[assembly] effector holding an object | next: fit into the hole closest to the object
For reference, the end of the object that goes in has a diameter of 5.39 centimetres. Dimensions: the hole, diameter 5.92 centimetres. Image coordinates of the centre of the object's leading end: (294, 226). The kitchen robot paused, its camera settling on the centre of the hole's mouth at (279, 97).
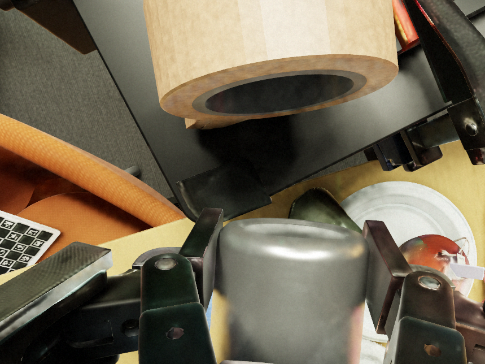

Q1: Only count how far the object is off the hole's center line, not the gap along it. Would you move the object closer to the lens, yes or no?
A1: No
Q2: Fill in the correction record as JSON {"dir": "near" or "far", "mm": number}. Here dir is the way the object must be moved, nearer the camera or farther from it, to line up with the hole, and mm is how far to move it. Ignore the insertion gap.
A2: {"dir": "far", "mm": 23.4}
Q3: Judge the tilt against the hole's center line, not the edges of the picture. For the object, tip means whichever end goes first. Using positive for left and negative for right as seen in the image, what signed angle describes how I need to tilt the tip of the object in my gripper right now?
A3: 12°
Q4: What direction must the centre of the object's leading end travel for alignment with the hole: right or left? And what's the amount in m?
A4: 0.0009 m right
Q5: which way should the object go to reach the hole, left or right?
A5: right
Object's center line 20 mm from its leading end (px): (289, 281)
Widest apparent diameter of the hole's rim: 150 px
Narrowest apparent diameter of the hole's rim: 33 px
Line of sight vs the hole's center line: 78 degrees
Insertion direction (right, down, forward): [-0.14, -0.98, -0.12]
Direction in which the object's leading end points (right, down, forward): [0.08, -0.99, -0.13]
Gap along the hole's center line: 0.0492 m
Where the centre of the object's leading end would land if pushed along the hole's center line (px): (275, 82)
